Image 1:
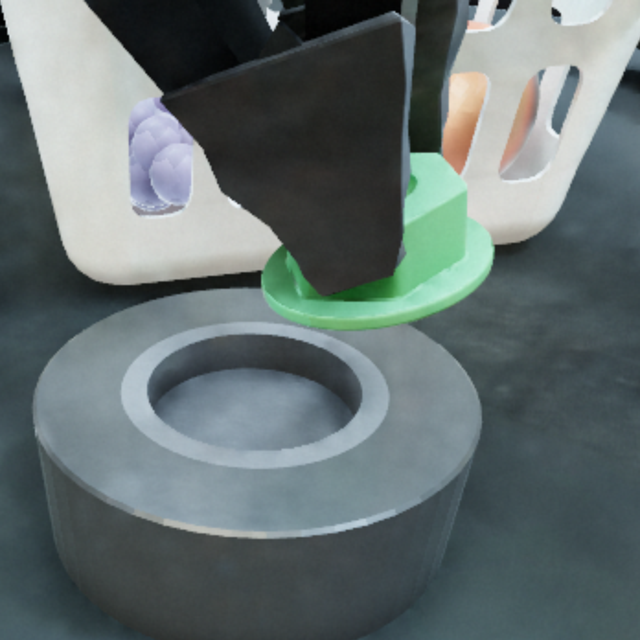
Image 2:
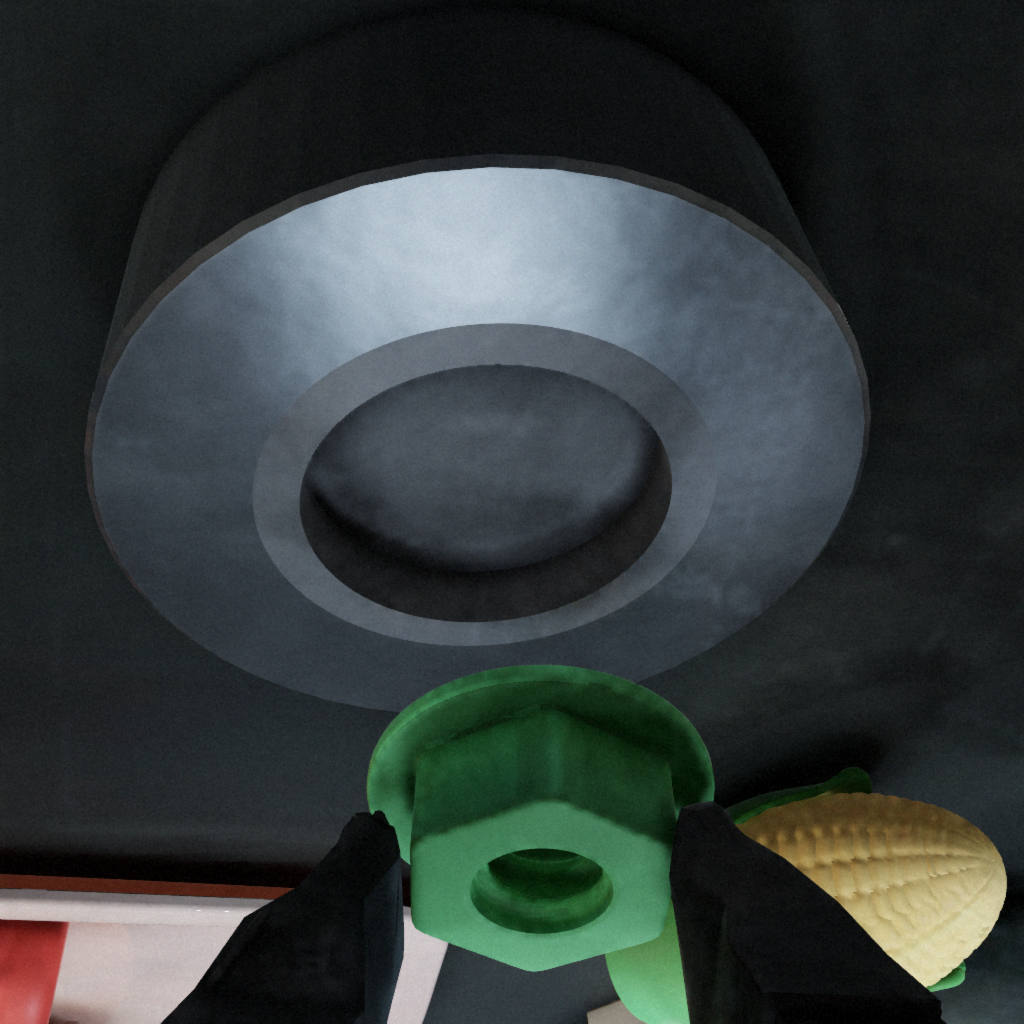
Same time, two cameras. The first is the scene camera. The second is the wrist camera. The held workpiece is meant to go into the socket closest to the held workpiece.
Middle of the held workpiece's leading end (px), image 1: [373, 271]
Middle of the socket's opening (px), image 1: [253, 386]
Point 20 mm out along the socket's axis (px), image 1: [260, 276]
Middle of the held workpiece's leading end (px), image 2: [539, 784]
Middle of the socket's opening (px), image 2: [488, 509]
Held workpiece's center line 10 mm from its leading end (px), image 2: [541, 869]
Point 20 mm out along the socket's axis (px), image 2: [504, 670]
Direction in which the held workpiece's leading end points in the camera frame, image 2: [0.01, -0.60, 0.80]
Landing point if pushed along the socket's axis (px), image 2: [519, 609]
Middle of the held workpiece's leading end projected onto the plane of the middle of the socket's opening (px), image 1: [353, 396]

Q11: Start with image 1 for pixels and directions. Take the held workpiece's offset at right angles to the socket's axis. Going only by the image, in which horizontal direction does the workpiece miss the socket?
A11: Rightward

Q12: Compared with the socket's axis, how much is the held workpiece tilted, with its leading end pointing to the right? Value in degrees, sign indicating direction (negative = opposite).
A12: 11

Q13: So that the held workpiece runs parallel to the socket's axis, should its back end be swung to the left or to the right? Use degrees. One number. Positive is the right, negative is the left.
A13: 11

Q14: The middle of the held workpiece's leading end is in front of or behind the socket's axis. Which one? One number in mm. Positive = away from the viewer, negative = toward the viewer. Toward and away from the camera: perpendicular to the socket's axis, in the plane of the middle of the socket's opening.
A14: -1

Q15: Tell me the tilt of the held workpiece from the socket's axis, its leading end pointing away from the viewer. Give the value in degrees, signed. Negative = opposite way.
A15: 3

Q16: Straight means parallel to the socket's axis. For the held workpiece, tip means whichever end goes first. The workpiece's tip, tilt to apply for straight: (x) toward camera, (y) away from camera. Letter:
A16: x

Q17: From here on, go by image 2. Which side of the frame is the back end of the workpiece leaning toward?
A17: Left

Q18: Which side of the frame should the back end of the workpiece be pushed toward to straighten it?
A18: Right

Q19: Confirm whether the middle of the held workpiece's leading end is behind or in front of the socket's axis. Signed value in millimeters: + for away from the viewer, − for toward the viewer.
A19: 17
